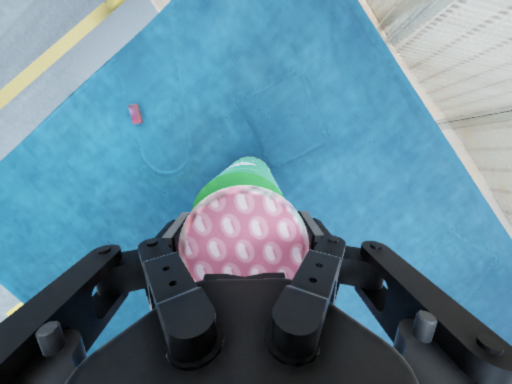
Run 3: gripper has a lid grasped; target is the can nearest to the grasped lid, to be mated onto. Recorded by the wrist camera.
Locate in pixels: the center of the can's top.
x=240, y=221

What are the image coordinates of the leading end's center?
x=244, y=247

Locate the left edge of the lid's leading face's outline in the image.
x=180, y=240

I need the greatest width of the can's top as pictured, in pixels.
99

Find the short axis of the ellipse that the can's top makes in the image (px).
94

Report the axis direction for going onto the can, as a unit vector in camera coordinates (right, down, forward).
[-0.01, -0.17, 0.99]

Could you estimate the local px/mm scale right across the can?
1.5

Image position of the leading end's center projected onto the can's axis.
x=237, y=238

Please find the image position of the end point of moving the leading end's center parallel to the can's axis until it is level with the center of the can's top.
x=246, y=228

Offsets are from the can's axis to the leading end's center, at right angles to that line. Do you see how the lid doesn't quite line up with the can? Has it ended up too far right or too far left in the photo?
It's ended up too far right.

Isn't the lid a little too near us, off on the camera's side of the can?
No
